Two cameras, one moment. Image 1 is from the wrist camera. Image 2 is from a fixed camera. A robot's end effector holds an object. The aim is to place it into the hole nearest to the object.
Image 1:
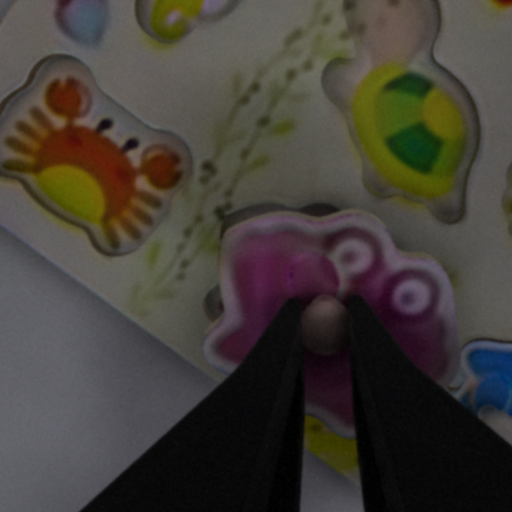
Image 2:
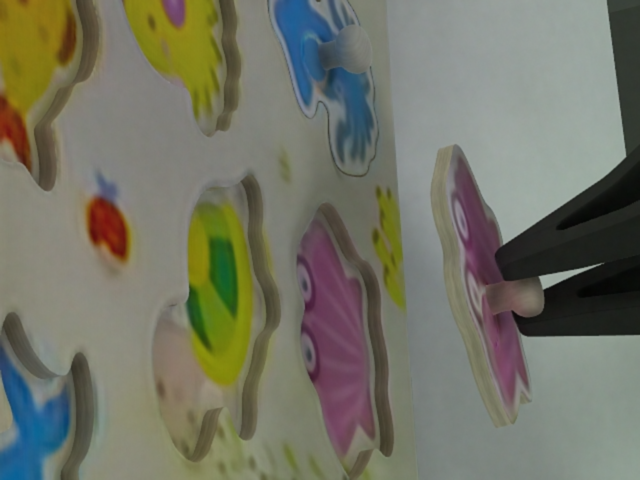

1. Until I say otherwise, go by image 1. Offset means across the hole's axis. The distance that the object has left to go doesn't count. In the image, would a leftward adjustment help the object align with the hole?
Yes
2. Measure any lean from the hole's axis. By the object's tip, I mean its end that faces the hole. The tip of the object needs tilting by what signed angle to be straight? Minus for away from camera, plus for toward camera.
-5°
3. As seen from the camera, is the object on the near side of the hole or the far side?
near
